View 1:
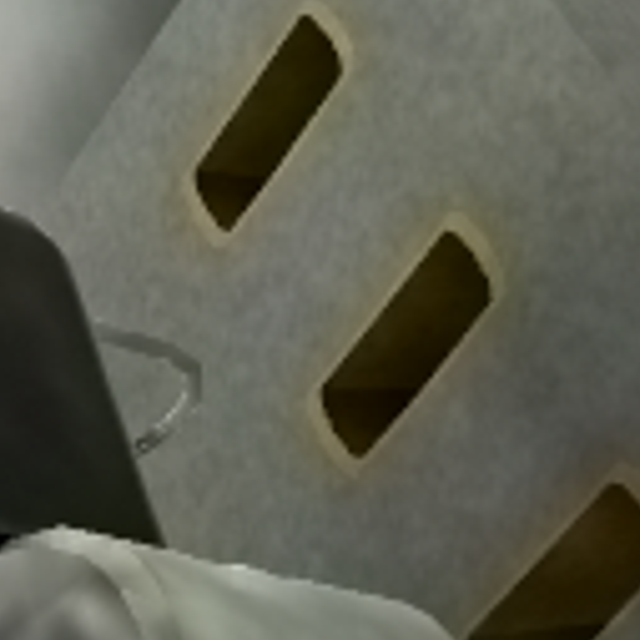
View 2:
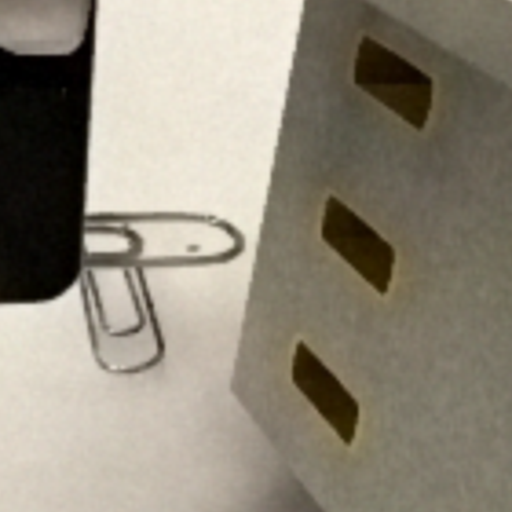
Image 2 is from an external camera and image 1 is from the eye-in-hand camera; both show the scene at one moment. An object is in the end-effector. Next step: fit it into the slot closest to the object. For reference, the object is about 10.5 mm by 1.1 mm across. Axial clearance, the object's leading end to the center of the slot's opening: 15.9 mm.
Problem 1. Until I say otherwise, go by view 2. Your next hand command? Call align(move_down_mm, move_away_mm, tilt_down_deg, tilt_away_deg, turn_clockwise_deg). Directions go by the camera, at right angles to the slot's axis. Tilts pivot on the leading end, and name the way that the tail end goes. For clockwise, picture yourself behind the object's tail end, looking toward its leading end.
align(1.2, 4.5, 2, -12, -1)
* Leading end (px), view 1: (180, 426)
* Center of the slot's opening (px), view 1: (403, 347)
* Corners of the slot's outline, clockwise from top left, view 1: (451, 220), (500, 293), (355, 469), (313, 396)
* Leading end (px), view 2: (244, 237)
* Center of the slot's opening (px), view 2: (356, 242)
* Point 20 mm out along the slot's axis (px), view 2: (189, 252)
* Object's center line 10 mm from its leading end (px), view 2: (145, 239)
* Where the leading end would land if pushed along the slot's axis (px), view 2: (377, 230)
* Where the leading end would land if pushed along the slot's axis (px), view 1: (395, 427)

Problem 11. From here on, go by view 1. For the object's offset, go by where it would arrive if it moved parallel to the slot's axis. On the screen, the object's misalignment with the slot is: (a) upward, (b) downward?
(b) downward

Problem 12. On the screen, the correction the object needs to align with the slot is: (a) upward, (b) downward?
(a) upward
